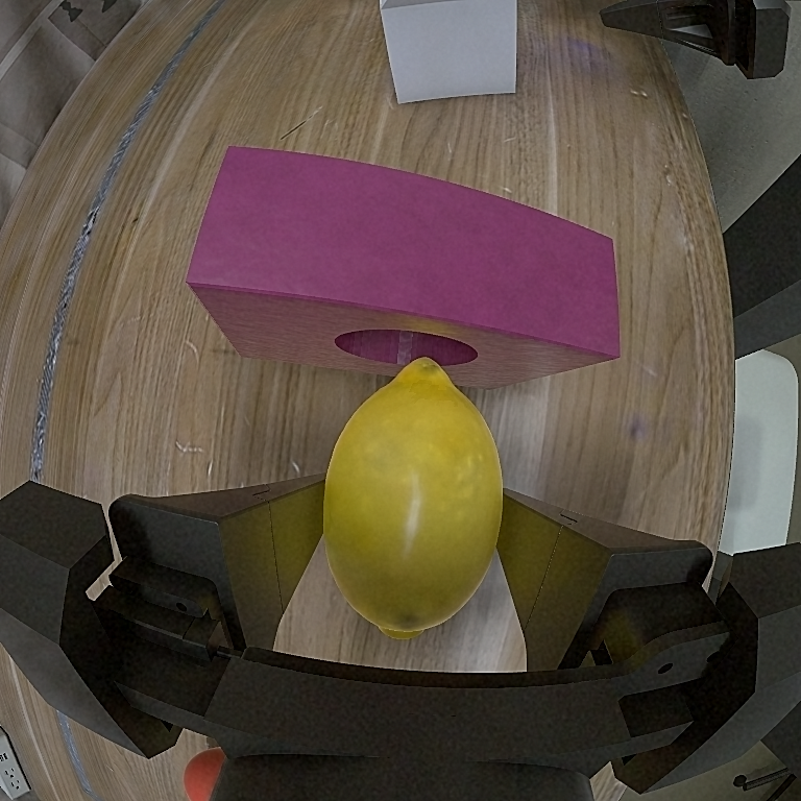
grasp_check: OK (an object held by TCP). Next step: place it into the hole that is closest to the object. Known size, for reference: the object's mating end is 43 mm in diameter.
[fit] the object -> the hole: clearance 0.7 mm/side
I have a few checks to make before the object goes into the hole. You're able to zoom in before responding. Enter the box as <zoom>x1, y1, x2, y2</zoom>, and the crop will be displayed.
<zoom>120, 240, 620, 740</zoom>
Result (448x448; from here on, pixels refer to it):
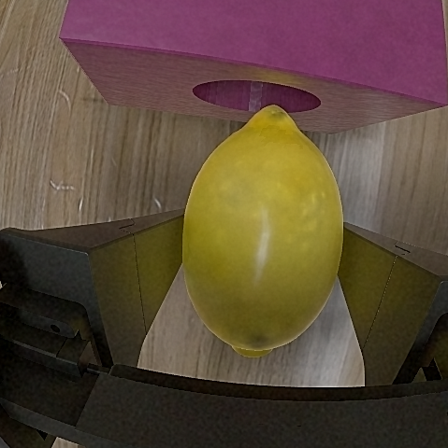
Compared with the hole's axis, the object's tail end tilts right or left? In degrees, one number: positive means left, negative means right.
-1
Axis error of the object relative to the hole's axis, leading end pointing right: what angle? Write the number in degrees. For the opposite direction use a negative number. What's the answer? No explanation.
-1
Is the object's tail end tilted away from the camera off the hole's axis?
yes
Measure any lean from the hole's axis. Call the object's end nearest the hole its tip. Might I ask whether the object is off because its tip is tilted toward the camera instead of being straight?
Yes
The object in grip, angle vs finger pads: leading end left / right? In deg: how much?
0°
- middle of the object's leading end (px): (273, 104)
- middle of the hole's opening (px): (256, 99)
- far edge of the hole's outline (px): (256, 111)
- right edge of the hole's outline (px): (320, 105)
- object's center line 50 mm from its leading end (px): (262, 242)
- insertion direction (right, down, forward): [0.10, -0.99, 0.11]
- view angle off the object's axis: 86°
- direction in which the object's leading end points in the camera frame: [0.08, -1.00, -0.04]
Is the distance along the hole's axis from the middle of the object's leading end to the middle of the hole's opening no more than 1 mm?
yes
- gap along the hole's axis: 0.9 mm
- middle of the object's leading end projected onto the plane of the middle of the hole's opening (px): (273, 102)
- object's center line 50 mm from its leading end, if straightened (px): (260, 247)
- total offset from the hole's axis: 6.7 mm
